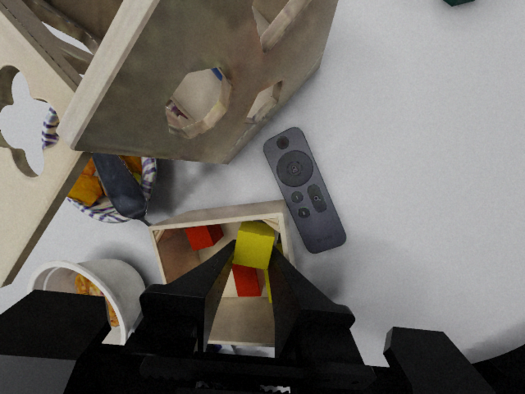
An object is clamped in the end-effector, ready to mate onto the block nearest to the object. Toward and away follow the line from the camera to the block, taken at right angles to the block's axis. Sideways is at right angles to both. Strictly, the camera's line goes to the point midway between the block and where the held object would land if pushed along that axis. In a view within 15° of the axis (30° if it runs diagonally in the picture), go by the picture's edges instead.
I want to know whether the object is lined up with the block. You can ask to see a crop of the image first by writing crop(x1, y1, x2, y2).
crop(200, 170, 300, 270)
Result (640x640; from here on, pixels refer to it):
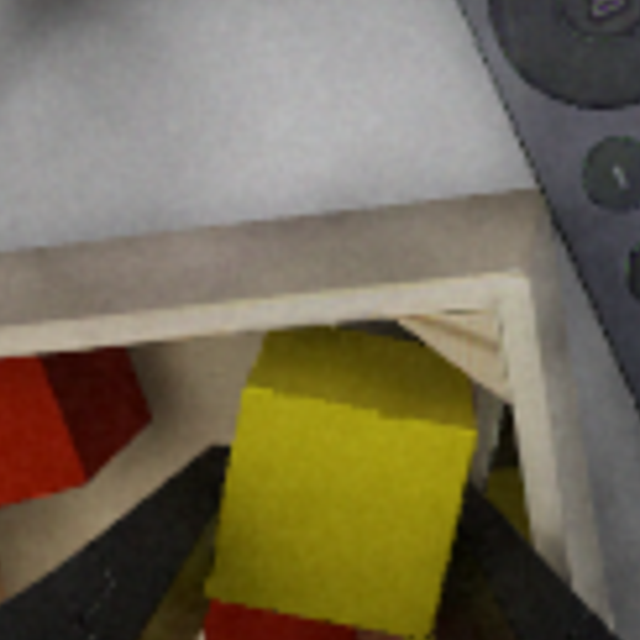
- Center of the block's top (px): (408, 412)
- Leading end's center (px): (352, 423)
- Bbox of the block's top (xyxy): [306, 306, 516, 516]
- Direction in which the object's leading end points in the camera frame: [0.02, -0.19, 0.98]
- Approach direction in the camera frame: [0.18, -0.16, 0.97]
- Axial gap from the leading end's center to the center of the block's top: 13.0 mm
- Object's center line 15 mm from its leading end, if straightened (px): (327, 468)
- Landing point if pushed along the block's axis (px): (370, 390)
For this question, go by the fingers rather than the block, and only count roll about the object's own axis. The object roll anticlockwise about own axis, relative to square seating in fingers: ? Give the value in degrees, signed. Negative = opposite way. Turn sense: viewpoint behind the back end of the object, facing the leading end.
-2
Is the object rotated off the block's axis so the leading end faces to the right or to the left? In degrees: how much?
9° left
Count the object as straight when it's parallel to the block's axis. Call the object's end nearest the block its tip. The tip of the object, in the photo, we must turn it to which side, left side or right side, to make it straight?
right
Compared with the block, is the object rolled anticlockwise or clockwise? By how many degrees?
2° clockwise
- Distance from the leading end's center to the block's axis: 7.1 mm
